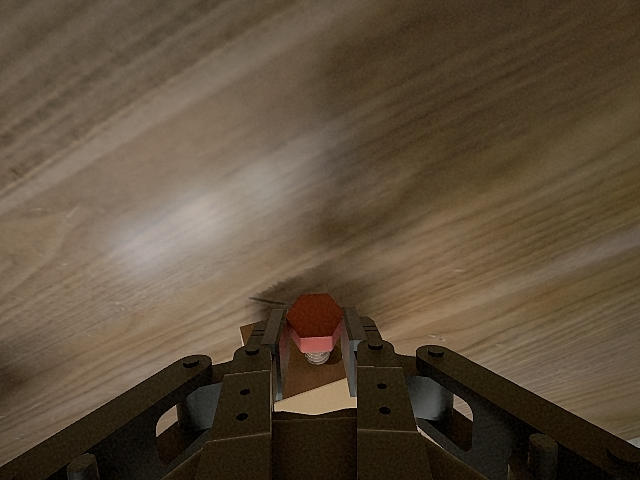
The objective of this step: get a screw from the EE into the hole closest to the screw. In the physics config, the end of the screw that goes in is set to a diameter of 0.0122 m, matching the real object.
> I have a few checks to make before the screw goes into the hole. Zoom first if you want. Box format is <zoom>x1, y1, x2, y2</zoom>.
<zoom>260, 270, 380, 390</zoom>
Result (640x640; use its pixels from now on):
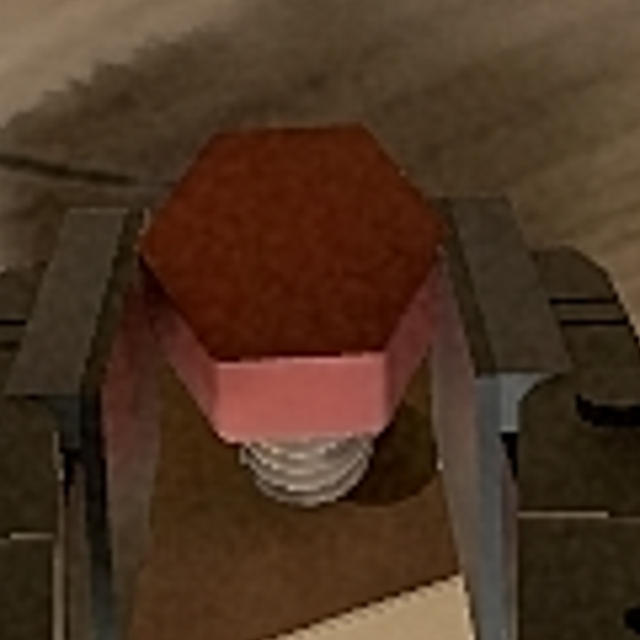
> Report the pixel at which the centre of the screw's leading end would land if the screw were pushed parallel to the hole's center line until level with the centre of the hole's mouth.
[307, 474]
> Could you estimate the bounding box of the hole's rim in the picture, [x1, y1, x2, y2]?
[304, 397, 443, 505]
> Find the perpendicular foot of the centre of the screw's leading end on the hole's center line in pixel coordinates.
[373, 421]
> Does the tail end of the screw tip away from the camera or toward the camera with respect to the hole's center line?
toward
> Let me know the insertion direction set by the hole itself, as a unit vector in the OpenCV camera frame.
[0.03, 0.87, 0.49]
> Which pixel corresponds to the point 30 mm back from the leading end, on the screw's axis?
[294, 263]
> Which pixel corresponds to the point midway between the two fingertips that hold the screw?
[292, 342]
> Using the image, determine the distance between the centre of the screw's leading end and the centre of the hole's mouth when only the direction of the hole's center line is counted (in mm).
3.8 mm
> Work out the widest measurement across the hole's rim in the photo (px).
139 px
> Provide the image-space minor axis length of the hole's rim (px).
108 px
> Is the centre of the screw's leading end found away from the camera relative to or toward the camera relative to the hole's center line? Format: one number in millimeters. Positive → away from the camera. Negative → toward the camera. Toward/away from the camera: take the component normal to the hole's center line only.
-2.8
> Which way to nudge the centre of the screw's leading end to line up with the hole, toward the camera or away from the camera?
away
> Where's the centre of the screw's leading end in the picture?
[306, 446]
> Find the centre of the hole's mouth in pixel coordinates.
[373, 449]
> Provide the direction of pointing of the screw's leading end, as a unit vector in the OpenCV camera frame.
[0.03, 0.72, 0.69]
